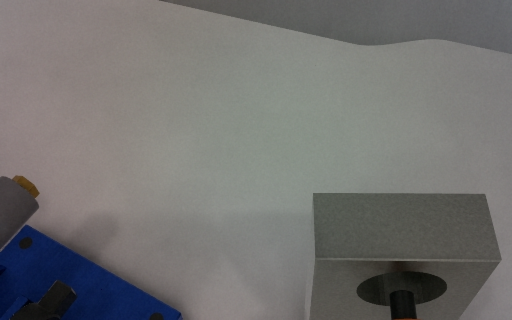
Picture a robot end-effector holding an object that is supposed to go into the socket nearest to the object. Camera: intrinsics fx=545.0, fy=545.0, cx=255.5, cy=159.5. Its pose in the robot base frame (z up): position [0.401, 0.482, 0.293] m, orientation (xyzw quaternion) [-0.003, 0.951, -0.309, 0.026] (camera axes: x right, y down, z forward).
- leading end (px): (401, 293)
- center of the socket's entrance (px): (401, 290)
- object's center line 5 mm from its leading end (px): (402, 307)
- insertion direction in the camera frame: [0.03, -0.81, 0.59]
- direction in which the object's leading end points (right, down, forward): [0.05, -0.83, 0.55]
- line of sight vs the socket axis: 68 degrees
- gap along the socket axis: 1.5 mm
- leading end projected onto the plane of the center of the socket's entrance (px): (401, 289)
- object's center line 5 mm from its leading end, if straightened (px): (403, 306)
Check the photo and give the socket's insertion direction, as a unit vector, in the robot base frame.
[-0.01, -1.00, 0.00]
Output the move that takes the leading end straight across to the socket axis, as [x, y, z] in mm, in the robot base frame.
[0.0, 0.0, -0.1]
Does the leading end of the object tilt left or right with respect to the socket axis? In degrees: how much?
1 degree right
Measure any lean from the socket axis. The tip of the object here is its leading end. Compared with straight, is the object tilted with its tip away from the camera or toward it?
It's tilted with its tip toward the camera.
